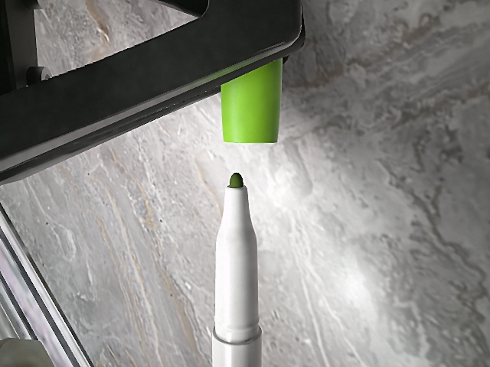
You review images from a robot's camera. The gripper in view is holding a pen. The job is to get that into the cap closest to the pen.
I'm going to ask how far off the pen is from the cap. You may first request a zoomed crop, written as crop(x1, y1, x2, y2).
crop(100, 117, 350, 367)
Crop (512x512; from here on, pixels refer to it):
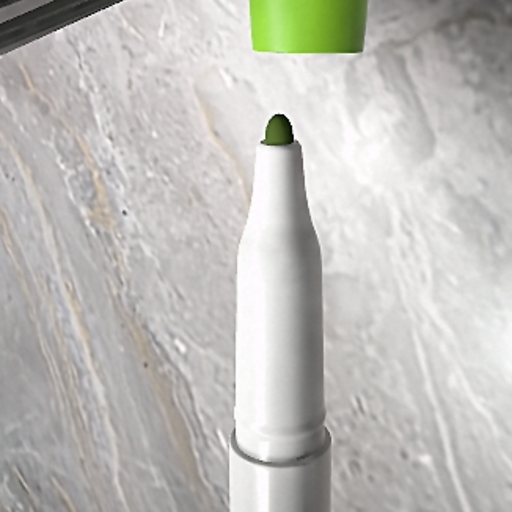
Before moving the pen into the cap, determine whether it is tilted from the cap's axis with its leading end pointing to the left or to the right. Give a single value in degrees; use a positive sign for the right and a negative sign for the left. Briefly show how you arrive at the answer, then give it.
Leading end at (279, 113)
30 mm back along its center line: (280, 415)
If it were straight, that would be at (275, 428)
The difference has a component of 3.8 px to the right
At about 10.44 px/mm, that's 3.8 / 10.44 = 0.4 mm
Its rear end leans asin(0.4 / 30) = 1° that way, so its leading end points to the left
=> -1
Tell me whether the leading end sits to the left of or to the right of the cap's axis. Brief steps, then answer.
Leading end at (279, 113), cap at (307, 51)
Gap along the axis ≈ 5.3 mm
Pushed straight in, it lands at (279, 53)
Its miss has a component of 28.0 px to the left
Scale that way ≈ 10.7 px/mm
Offset = 28.0 / 10.7 = 2.6 mm
=> left
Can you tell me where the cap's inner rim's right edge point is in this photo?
(356, 51)
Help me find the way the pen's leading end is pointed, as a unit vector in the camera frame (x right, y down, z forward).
[0.00, -0.98, -0.22]
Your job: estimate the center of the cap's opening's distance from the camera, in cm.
8.6 cm
